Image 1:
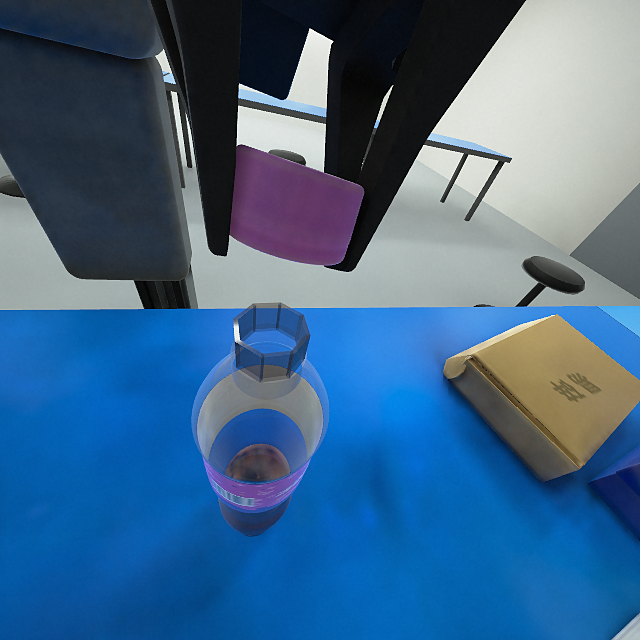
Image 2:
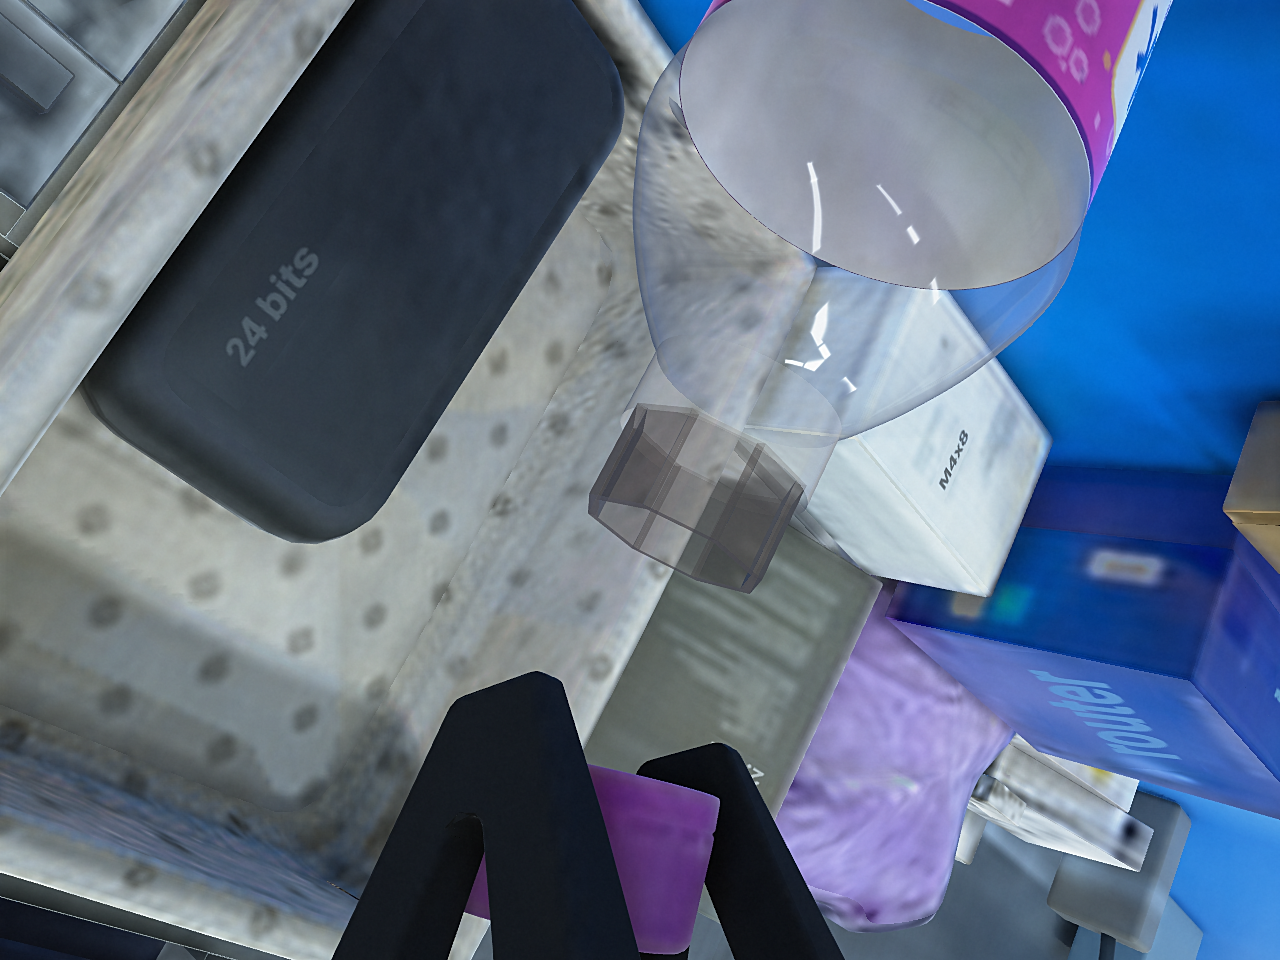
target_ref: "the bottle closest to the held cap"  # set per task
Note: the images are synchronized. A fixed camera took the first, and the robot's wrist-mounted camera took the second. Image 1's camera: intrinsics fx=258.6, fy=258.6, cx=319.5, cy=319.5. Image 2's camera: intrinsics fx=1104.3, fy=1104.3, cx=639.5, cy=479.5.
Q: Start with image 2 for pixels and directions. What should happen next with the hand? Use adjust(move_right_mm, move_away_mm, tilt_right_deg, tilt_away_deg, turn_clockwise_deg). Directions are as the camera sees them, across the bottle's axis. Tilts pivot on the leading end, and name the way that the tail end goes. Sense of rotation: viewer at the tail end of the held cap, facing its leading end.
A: adjust(-3.6, 0.5, -15, 1, 0)
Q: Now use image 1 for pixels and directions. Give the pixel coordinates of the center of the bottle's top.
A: (272, 326)
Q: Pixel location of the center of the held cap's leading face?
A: (286, 240)
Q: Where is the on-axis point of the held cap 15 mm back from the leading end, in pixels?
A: (301, 175)
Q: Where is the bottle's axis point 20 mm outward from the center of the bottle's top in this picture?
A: (277, 275)
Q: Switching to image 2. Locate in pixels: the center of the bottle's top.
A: (671, 545)
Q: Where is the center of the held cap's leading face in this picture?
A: (592, 771)
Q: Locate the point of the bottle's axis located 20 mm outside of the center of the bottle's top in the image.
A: (598, 691)
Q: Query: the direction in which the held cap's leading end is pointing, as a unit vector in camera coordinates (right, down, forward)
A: [0.20, -0.93, 0.31]
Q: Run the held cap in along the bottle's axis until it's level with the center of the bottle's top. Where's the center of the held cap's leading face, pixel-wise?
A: (698, 557)
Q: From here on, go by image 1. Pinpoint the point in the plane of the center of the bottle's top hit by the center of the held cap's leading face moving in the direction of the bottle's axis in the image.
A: (277, 320)
